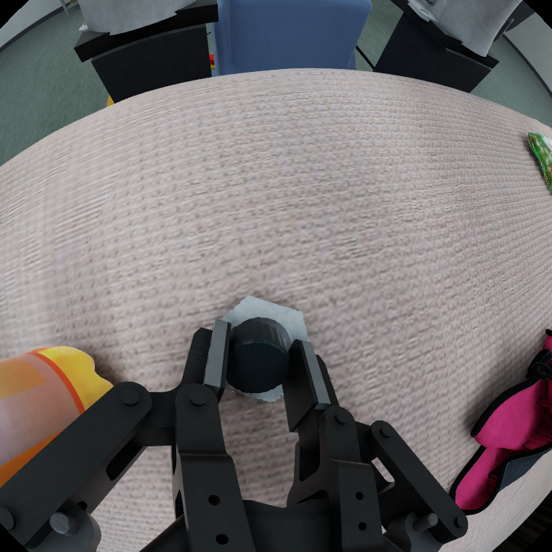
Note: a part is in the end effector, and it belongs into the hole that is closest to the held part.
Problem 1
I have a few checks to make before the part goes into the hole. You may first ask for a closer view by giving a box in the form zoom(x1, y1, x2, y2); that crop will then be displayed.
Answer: zoom(160, 270, 310, 420)
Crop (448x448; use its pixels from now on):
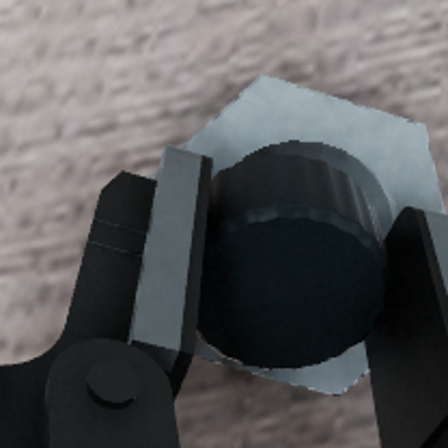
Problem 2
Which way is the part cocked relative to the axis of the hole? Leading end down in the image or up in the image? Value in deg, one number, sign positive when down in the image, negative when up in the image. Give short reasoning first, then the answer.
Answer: Leading end at [279, 240]
10 mm back along its center line: [283, 277]
If it were straight, that would be at [279, 251]
The difference has a component of 27.9 px down in the image
At about 6.59 px/mm, that's 27.9 / 6.59 = 4.2 mm
Its back end leans asin(4.2 / 10) = 25° that way, so its leading end points up in the image
=> -25
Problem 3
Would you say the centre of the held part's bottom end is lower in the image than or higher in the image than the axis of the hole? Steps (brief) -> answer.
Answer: Leading end at [279, 240], hole at [300, 241]
Gap along the axis ≈ 8.0 mm
Pushed straight in, it lands at [279, 232]
Its miss has a component of 9.0 px up in the image
Scale that way ≈ 5.77 px/mm
Offset = 9.0 / 5.77 = 1.6 mm
=> Higher
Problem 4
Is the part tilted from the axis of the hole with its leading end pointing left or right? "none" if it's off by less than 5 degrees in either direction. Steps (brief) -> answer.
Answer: Leading end at [279, 240]
10 mm back along its center line: [283, 277]
If it were straight, that would be at [279, 251]
The difference has a component of 3.9 px right
At about 6.83 px/mm, that's 3.9 / 6.83 = 0.6 mm
Its back end leans asin(0.6 / 10) = 3° that way, so its leading end points left
=> none
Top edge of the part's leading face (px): [282, 153]
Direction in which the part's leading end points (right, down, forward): [-0.14, -0.30, 0.94]
